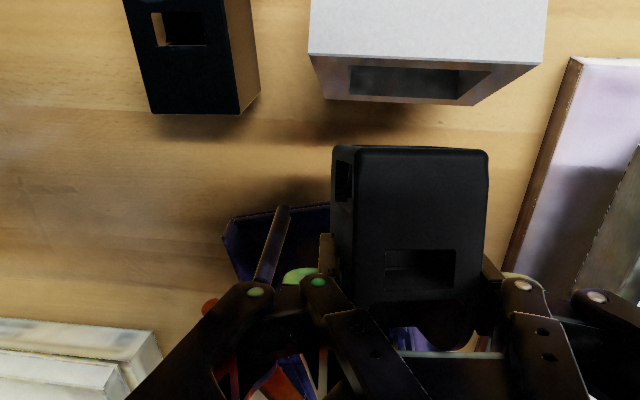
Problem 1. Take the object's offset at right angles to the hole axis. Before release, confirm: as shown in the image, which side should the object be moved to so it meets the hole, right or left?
Right

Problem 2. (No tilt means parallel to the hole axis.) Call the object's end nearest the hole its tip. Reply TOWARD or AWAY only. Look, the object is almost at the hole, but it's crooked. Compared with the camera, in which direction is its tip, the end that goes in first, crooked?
TOWARD

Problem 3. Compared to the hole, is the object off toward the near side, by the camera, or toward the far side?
Toward the near side, 7 mm.
